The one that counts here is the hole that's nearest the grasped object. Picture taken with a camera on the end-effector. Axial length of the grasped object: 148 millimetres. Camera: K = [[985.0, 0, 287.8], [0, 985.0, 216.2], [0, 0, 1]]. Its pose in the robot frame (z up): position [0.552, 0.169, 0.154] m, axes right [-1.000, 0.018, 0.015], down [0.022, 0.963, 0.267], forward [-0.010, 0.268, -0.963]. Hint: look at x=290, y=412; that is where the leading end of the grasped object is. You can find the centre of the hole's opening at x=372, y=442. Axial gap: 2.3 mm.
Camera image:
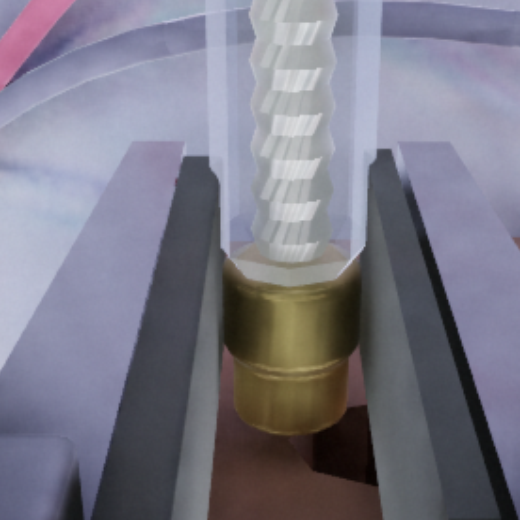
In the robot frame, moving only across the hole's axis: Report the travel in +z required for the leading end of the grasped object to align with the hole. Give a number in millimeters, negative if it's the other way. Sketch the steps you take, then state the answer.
Move right ≈ 6.7 mm, along [-1.00, 0.03, 0.07]
Move away from the camera ≈ -0.2 mm, along [-0.07, 0.00, -1.00]
z: 6.7 × 0.07 + -0.2 × -1.0 = 0.7 mm
Answer: 0.7
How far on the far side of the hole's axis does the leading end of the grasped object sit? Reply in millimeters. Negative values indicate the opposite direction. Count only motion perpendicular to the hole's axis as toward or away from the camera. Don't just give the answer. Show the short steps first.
Leading end at x=290, y=412, hole at x=372, y=442
Gap along the axis ≈ 2.3 mm
Pushed straight in, it lands at x=290, y=437
Its miss has a component of 0.9 px away from the camera
Scale that way ≈ 5.94 px/mm
Offset = 0.9 / 5.94 = 0.2 mm
Answer: 0.2
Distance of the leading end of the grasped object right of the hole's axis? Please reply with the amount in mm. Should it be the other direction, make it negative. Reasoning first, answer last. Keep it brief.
Leading end at x=290, y=412, hole at x=372, y=442
Gap along the axis ≈ 2.3 mm
Pushed straight in, it lands at x=290, y=437
Its miss has a component of 82.8 px left
Scale that way ≈ 12.27 px/mm
Offset = 82.8 / 12.27 = 6.7 mm
Answer: -6.7
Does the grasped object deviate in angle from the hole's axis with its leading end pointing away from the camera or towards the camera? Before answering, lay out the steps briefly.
If it were straight, the grasped object would be seen about 63° from end-on
It's seen about 57° from end-on
Its tail end leans 63 - 57 = 6° towards the camera, so its leading end points away from the camera
Answer: Away
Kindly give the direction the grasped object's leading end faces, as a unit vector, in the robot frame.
[0.02, 0.99, -0.10]
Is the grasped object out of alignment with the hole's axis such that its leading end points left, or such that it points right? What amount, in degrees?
0°
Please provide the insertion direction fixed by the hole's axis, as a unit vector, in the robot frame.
[0.03, 1.00, 0.00]
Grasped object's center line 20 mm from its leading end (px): x=291, y=179
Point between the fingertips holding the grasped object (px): x=291, y=235
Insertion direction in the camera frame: [-0.01, 0.96, 0.27]
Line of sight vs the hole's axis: 62°
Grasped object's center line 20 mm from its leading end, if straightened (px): x=294, y=172
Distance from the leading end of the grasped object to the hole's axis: 6.7 mm
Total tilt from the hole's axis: 6°
